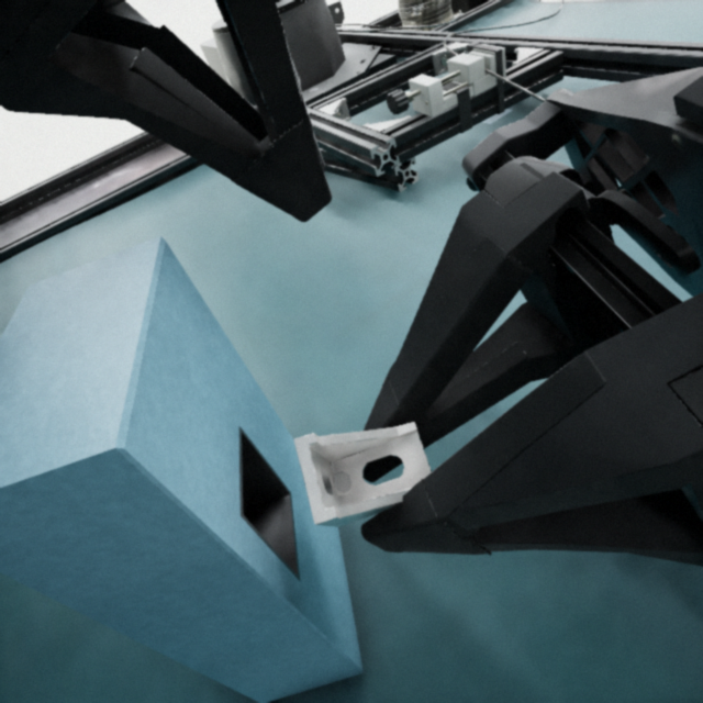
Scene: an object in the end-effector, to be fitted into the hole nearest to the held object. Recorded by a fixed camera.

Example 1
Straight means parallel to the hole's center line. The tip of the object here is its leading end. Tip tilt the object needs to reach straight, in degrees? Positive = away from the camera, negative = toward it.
+2°

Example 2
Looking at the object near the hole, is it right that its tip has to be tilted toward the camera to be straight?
No
